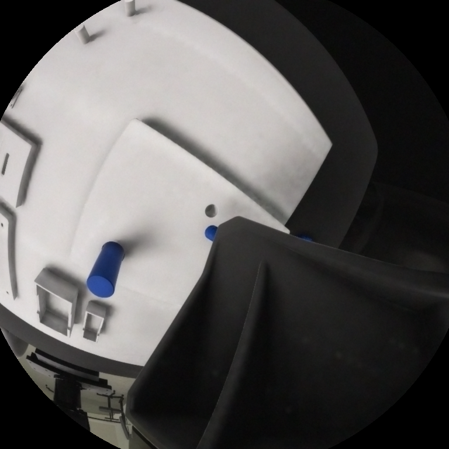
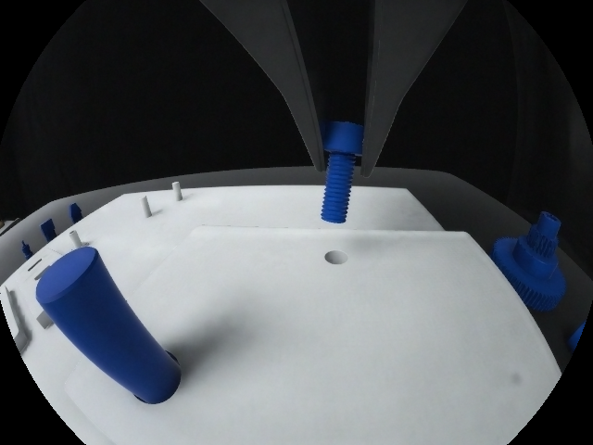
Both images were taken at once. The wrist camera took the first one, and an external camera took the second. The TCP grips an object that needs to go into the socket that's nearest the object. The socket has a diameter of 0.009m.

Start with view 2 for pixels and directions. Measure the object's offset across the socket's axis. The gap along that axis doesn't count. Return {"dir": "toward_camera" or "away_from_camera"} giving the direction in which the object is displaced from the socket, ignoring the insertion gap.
{"dir": "toward_camera"}
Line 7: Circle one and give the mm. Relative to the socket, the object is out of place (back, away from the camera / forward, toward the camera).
Forward, toward the camera, 8.5 mm
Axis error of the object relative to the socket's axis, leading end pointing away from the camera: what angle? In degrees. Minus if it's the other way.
-12
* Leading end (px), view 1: [210, 231]
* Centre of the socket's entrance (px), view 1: [211, 210]
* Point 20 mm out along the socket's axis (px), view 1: [222, 221]
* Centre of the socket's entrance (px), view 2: [336, 256]
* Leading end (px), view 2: [333, 219]
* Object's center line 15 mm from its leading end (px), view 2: [340, 170]
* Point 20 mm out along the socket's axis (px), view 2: [339, 209]
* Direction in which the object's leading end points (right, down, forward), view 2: [-0.11, 0.95, 0.29]
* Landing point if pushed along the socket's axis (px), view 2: [330, 270]
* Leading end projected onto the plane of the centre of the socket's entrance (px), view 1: [202, 219]
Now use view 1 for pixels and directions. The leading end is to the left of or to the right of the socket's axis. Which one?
Left
